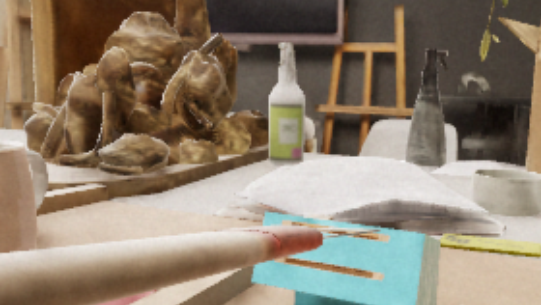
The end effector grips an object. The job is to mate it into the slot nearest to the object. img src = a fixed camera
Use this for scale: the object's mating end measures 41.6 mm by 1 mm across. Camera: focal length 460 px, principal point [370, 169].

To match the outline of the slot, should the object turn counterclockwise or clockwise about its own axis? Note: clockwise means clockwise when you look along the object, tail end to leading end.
Clockwise

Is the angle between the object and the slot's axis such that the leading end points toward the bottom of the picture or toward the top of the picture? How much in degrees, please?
Up, 9°

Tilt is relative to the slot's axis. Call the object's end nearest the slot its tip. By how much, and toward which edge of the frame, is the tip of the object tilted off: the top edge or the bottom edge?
9° toward the top edge
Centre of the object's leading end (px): [338, 229]
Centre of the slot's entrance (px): [333, 230]
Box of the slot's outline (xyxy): [291, 222, 378, 239]
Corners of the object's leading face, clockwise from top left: [297, 227], [380, 229], [380, 231], [297, 229]
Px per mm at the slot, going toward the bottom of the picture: 2.2
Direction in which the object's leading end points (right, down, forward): [0.29, 0.06, 0.95]
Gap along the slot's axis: 0.2 mm
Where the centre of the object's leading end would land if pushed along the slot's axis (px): [338, 229]
